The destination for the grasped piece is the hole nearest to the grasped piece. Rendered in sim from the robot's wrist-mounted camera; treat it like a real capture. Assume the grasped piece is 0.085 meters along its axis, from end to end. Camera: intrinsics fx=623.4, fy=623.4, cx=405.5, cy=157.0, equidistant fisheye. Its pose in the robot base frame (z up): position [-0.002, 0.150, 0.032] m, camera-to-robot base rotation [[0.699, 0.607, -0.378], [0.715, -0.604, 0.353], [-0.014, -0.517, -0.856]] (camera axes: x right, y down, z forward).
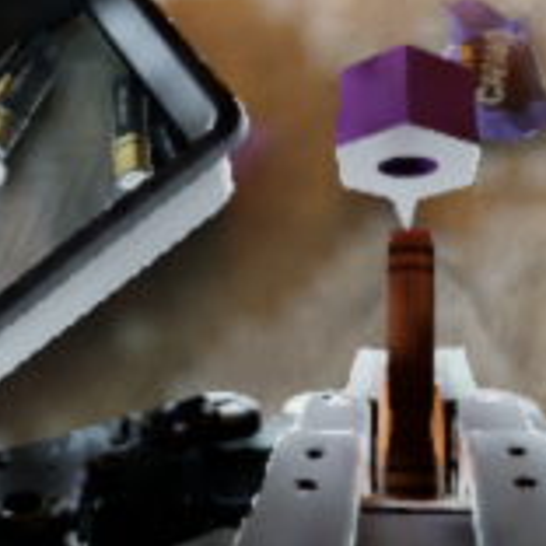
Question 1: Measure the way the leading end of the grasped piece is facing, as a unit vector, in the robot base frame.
[-0.71, 0.70, 0.07]
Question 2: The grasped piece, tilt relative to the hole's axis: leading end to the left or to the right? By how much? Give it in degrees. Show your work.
Leading end at (410, 232)
50 mm back along its center line: (410, 419)
If it were straight, that would be at (414, 418)
The difference has a component of 4.0 px to the left
At about 4.09 px/mm, that's 4.0 / 4.09 = 1.0 mm
Its rear end leans asin(1.0 / 50) = 1° that way, so its leading end points to the right
=> Right, 1°
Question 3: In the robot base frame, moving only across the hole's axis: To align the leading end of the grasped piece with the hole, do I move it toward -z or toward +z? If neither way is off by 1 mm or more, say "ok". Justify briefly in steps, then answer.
Move to the right ≈ -0.3 mm, along [0.69, 0.73, 0.00]
Move further from the camera ≈ -2.7 mm, along [0.00, 0.00, -1.00]
z: -0.3 × 0.0 + -2.7 × -1.0 = 2.7 mm
=> +z
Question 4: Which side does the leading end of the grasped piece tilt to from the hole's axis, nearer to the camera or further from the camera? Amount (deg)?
Nearer, 4°
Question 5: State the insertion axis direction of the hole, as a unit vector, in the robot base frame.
[-0.73, 0.69, 0.00]
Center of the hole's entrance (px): (407, 167)
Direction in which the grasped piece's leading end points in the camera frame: [0.00, -0.89, 0.46]
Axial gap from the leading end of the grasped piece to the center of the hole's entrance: 18.9 mm
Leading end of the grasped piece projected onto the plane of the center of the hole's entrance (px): (408, 171)
